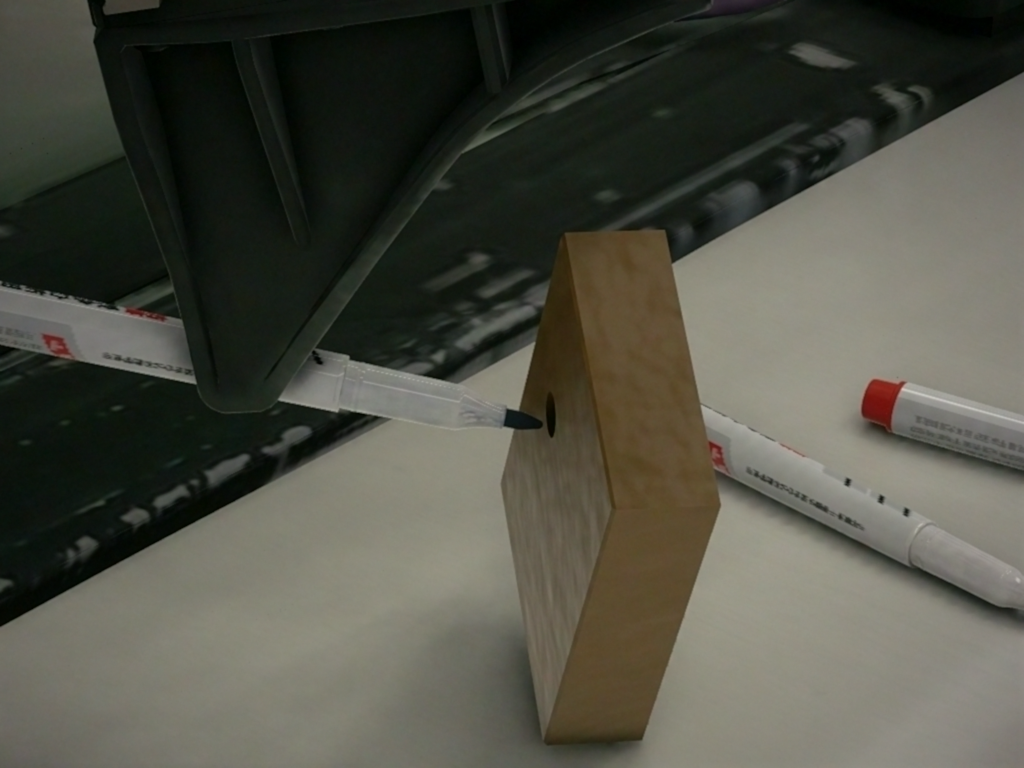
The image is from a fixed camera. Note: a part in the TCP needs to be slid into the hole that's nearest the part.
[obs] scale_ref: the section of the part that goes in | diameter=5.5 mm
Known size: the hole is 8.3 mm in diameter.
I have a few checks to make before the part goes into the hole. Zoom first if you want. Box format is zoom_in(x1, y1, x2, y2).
zoom_in(400, 310, 600, 510)
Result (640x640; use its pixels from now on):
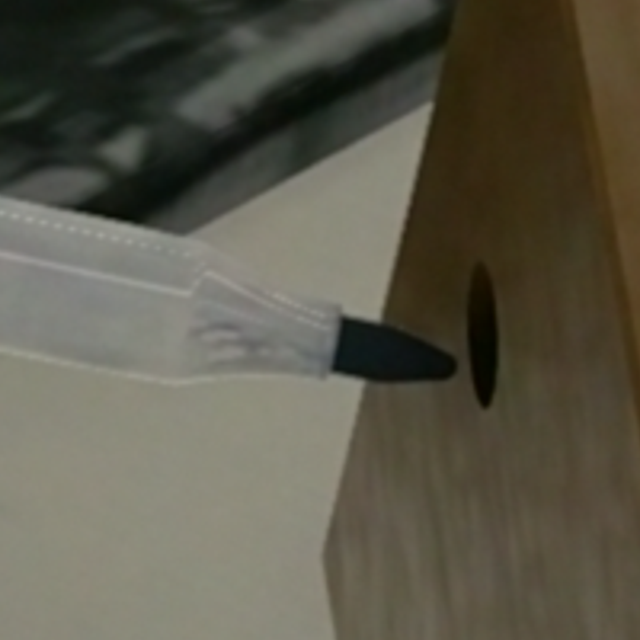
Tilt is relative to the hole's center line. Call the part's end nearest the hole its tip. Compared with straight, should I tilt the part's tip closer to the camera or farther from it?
Farther from the camera.
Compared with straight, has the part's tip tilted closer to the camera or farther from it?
Closer to the camera.
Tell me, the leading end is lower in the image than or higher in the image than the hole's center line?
Lower
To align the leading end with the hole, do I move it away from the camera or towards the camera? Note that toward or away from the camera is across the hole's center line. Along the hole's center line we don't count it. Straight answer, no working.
Away
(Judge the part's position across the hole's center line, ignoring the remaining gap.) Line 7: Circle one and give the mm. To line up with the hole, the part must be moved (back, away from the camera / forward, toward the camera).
Back, away from the camera, 2 mm
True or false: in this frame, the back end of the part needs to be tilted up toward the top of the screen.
False
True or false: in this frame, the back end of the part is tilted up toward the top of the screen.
True
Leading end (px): (457,369)
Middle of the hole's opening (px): (482,334)
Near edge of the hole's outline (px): (498,334)
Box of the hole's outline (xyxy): [467, 259, 498, 410]
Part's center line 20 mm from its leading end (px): (100,295)
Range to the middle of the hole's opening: 65.2 cm
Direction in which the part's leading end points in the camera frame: [0.98, 0.20, 0.02]
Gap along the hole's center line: 2 mm
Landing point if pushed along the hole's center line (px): (489,367)
